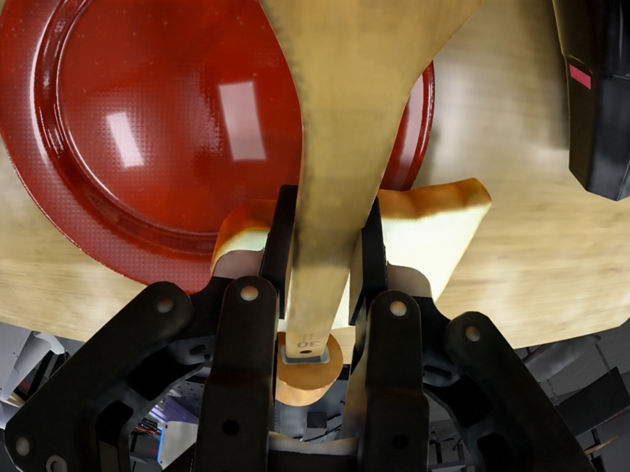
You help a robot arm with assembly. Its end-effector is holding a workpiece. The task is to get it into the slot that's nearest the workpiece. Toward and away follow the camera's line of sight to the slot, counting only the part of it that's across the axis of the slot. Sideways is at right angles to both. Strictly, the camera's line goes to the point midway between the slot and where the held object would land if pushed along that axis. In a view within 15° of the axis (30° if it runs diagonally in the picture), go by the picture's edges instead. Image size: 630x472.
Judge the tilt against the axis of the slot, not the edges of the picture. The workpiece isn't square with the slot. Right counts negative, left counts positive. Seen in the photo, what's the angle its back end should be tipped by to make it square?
-5°

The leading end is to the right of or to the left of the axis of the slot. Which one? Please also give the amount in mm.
Left, 1.3 mm

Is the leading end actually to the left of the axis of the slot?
Yes

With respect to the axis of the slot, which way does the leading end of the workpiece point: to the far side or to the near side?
Far side

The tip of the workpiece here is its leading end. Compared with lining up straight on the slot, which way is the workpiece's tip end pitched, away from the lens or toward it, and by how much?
Away from the lens, 15°

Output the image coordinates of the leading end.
(304, 352)

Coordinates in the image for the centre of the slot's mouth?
(305, 353)

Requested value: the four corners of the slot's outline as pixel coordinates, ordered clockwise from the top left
(283, 345), (324, 345), (327, 361), (285, 363)

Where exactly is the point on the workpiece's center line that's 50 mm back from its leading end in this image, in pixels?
(308, 326)

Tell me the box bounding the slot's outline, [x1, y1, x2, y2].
[283, 345, 327, 363]

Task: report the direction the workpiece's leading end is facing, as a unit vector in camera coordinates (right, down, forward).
[-0.08, 0.60, 0.80]

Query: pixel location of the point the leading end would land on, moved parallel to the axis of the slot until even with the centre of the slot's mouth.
(303, 353)
